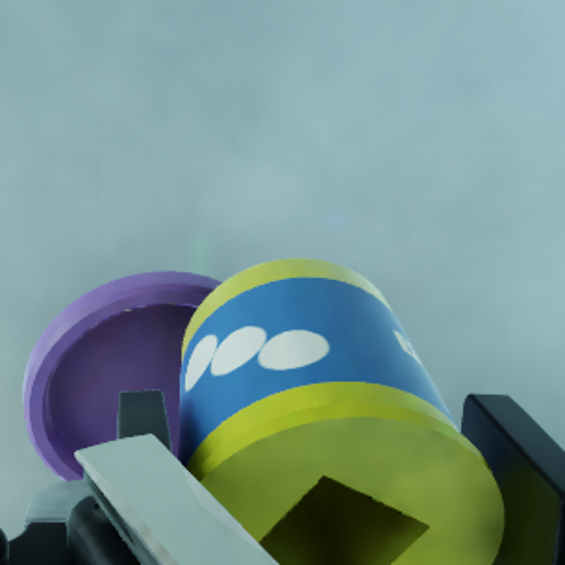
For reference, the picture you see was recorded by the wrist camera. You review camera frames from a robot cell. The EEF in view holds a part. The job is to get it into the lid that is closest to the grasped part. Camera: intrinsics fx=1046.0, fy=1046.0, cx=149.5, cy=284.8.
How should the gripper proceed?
Swing the part's tail end 6° right, pivoting on its leading end. Move the part 26 mm left and 9 mm farther from the camera. Then guide it straight in.
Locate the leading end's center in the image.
(287, 344)
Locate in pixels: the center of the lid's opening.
(159, 403)
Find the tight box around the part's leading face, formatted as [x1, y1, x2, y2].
[182, 254, 393, 425]
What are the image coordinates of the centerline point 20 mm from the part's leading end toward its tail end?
(304, 415)
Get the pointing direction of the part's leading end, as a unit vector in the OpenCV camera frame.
[-0.03, -0.54, 0.84]
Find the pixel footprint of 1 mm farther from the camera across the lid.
4.3
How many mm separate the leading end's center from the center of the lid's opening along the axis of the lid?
8 mm
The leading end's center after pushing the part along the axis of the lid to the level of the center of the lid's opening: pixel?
(277, 322)
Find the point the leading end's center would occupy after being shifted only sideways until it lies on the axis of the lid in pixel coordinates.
(164, 427)
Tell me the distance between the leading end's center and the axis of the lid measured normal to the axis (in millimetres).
28
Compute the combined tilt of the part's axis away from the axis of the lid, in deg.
6
